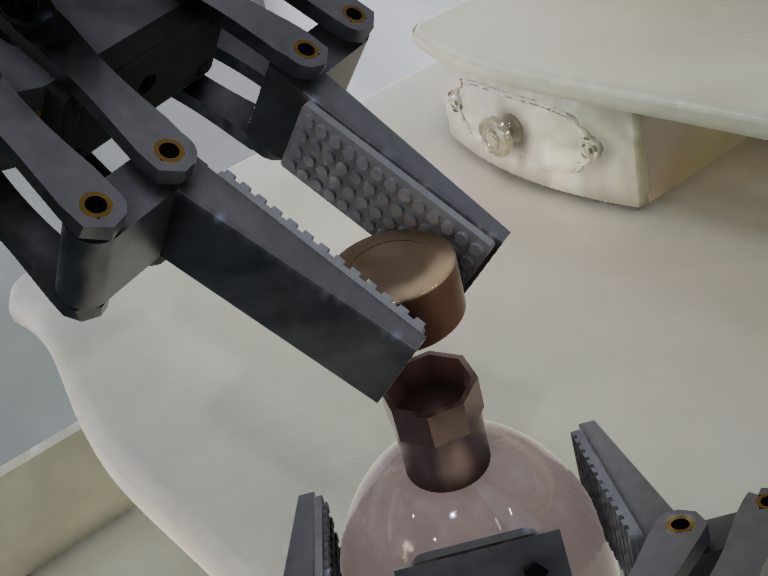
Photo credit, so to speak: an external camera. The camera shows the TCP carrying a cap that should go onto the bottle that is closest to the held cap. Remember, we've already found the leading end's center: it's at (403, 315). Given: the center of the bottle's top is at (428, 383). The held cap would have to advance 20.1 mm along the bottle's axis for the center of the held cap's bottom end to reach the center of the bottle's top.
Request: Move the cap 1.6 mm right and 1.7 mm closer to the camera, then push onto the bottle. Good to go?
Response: Yes. It's already straight, so go ahead.
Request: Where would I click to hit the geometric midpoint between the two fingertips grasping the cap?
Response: (434, 306)
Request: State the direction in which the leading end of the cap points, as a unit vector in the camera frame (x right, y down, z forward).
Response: [0.21, 0.80, 0.56]
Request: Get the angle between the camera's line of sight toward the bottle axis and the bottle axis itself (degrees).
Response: 49°
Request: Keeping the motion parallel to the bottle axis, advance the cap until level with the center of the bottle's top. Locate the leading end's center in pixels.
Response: (420, 380)
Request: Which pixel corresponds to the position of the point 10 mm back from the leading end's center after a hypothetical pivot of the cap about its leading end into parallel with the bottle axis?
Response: (393, 280)
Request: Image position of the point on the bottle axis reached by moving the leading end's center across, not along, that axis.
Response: (411, 318)
